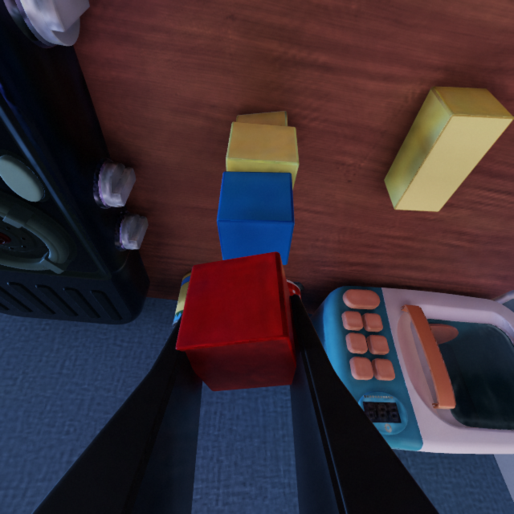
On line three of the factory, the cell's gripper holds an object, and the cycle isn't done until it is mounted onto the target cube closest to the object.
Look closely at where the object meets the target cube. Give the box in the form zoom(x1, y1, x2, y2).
zoom(130, 180, 370, 420)
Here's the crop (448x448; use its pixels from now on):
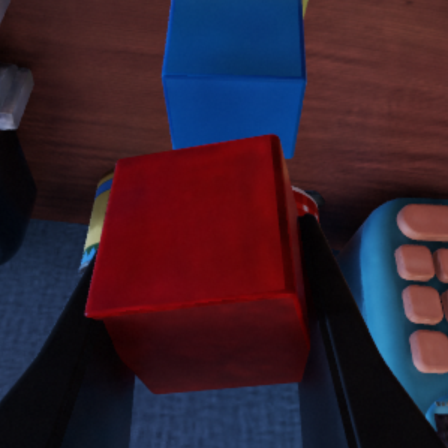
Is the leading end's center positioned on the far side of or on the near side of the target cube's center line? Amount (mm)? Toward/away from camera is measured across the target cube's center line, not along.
near side, 3 mm
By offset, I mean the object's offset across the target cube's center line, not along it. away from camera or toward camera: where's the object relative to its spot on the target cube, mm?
toward camera, 3 mm
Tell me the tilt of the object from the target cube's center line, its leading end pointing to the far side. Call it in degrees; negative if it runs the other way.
10
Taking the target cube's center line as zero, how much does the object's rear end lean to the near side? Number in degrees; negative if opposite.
10
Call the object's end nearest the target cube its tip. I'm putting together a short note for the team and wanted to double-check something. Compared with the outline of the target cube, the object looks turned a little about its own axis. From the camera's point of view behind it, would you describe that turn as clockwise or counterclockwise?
Counterclockwise
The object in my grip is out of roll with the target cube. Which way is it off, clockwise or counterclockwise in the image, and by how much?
Counterclockwise, by 13°.
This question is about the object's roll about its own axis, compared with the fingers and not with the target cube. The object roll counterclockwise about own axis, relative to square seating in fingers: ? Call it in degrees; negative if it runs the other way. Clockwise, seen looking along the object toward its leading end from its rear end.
13
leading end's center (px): (215, 198)
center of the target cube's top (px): (233, 122)
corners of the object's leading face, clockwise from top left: (113, 157), (279, 130), (303, 233), (167, 251)
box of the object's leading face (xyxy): [113, 130, 303, 251]
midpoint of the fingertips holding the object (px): (222, 238)
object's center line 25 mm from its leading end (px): (211, 324)
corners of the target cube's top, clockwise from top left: (158, 75), (309, 79), (294, 161), (172, 156)
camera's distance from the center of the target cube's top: 11.1 cm
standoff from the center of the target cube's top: 21 mm
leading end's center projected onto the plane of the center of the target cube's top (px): (221, 112)
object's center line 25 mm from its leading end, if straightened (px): (206, 334)
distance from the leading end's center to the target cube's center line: 4 mm
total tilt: 10°
